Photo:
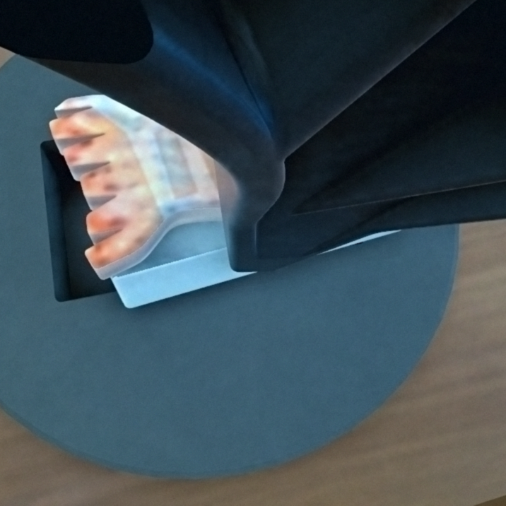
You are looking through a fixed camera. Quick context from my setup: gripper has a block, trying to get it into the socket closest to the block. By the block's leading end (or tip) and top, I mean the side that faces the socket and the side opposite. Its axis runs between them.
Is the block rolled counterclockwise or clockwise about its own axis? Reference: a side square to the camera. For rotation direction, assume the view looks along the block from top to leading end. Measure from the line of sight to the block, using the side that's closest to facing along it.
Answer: counterclockwise

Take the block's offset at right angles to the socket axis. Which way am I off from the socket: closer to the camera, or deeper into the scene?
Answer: Closer to the camera.

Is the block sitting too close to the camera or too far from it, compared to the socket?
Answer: Too close

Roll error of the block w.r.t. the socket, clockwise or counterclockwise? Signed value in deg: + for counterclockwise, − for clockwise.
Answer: 5

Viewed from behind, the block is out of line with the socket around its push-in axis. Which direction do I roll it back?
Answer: Clockwise
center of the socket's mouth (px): (199, 191)
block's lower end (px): (247, 200)
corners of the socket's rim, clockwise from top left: (39, 141), (319, 97), (365, 242), (55, 303)
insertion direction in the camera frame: [-0.05, 0.37, 0.93]
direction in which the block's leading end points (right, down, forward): [-0.07, 0.39, 0.92]
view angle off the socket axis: 26°
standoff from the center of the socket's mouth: 1.8 mm
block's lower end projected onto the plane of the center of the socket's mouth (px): (246, 203)
